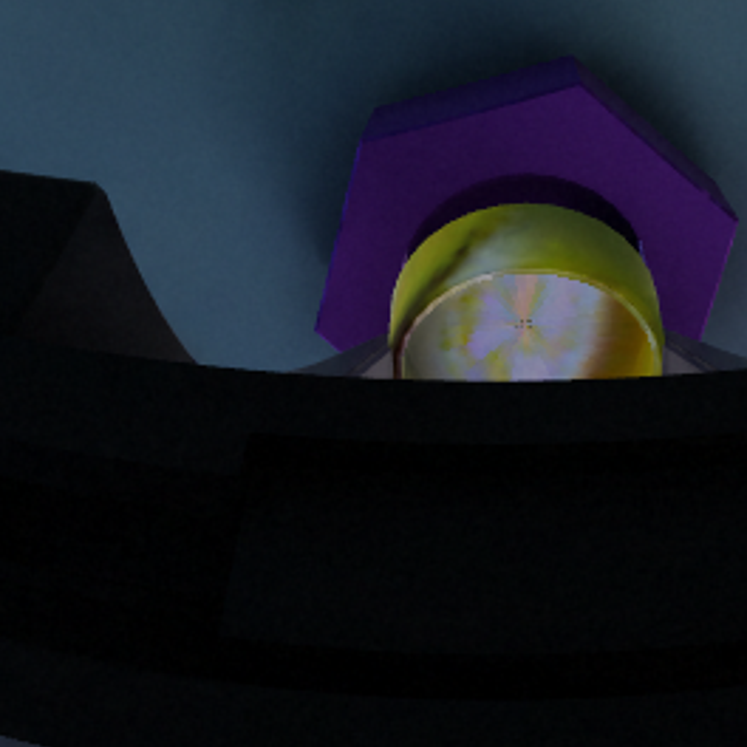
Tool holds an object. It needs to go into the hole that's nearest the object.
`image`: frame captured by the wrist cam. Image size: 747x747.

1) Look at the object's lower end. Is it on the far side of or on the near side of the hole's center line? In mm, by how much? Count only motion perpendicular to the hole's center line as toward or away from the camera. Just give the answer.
Near side, 3.2 mm
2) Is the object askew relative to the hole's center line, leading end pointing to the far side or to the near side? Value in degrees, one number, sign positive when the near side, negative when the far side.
4
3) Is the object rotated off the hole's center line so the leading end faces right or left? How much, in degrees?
0°
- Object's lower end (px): (524,315)
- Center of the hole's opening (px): (524,285)
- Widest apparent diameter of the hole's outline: 246 px
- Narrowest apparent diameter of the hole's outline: 212 px
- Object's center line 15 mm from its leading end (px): (527,368)
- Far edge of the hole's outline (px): (529,387)
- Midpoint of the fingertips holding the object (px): (518,356)
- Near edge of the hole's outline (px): (519,173)
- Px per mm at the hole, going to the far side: 5.4
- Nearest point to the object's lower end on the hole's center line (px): (527,333)
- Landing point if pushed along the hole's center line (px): (522,268)
